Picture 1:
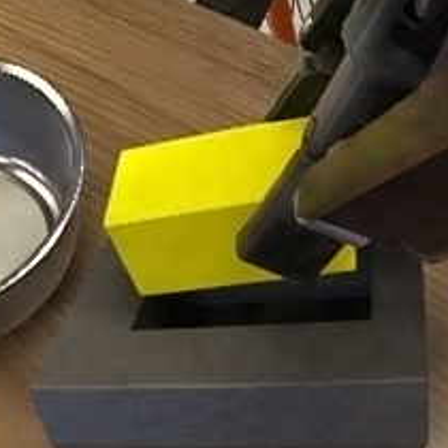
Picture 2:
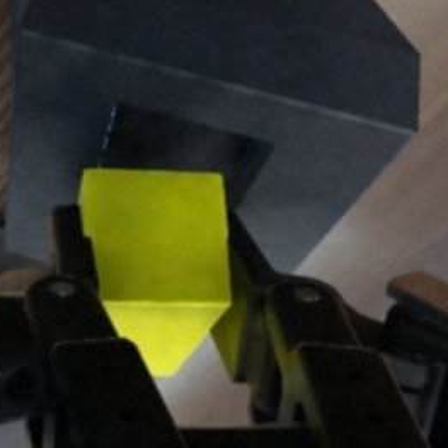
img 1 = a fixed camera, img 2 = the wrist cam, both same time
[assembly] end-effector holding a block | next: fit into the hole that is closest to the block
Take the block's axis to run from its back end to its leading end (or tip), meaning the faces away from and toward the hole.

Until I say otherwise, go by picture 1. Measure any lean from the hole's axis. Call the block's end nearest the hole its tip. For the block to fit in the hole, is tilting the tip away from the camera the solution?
No

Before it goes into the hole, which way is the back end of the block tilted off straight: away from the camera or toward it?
The back end is tilted 13° toward the camera.

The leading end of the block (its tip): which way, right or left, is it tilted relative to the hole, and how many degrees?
Right, 6°

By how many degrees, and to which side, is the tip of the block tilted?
6° to the right

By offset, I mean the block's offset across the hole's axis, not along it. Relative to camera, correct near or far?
Near

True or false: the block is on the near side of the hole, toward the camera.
False
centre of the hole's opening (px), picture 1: (255, 286)
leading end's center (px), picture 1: (249, 245)
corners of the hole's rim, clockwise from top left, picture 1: (159, 260), (373, 244), (371, 319), (129, 330)
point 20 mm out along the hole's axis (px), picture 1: (242, 224)
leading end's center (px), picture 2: (132, 227)
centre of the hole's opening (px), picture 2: (163, 198)
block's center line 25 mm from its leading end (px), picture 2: (136, 327)
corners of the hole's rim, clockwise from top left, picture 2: (116, 101), (277, 143), (199, 270), (80, 238)
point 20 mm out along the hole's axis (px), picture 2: (148, 269)
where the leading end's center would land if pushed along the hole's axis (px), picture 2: (140, 193)
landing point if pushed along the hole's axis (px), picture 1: (255, 275)
